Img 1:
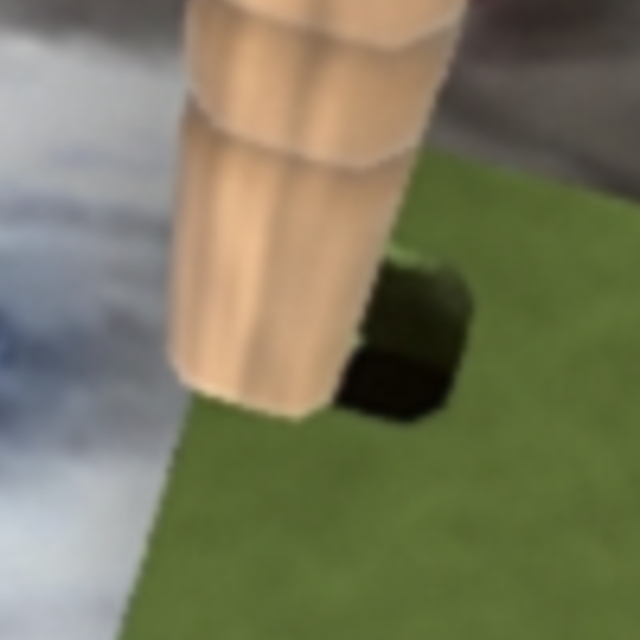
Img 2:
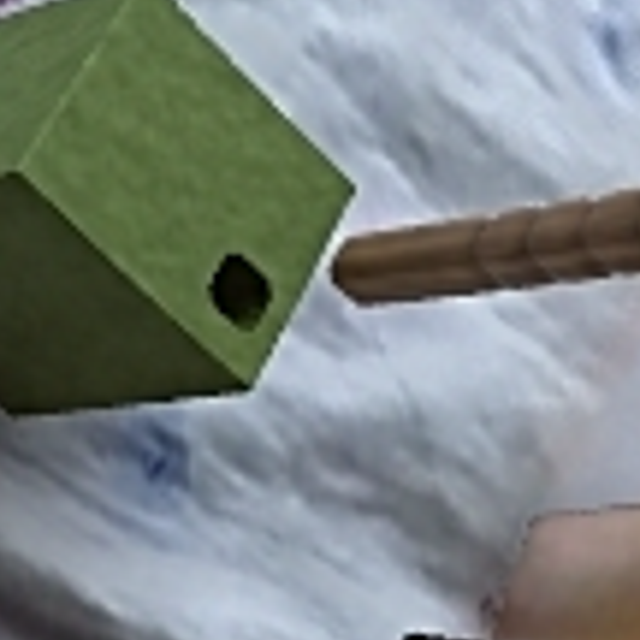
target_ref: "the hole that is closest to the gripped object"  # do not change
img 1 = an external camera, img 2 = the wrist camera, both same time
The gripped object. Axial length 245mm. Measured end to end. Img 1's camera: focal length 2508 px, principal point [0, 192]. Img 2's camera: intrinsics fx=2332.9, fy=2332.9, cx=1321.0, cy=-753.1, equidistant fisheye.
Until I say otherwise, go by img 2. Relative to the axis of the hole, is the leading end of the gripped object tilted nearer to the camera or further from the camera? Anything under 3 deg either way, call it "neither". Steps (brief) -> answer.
If it were straight, the gripped object would be seen about 41° from end-on
It's seen about 32° from end-on
Its tail end leans 41 - 32 = 9° nearer to the camera, so its leading end points further from the camera
Final answer: further
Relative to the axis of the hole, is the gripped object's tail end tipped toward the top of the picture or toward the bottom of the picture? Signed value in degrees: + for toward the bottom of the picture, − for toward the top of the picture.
2
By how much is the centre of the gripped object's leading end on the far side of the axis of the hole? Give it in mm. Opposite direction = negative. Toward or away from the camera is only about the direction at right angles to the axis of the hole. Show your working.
Leading end at [357, 271], hole at [240, 291]
Gap along the axis ≈ 15.3 mm
Pushed straight in, it lands at [273, 286]
Its miss has a component of 33.3 px further from the camera
Scale that way ≈ 6.7 px/mm
Offset = 33.3 / 6.7 = 5.0 mm
Final answer: 5.0
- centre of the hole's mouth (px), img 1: [378, 329]
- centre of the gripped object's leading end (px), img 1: [263, 325]
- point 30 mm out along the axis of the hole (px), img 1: [364, 173]
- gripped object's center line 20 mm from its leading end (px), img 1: [299, 153]
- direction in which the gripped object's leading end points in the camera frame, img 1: [0.04, 0.33, 0.94]
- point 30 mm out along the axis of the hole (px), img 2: [411, 261]
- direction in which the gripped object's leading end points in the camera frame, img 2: [-0.80, 0.38, 0.46]
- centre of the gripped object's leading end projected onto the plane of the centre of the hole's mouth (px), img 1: [283, 385]
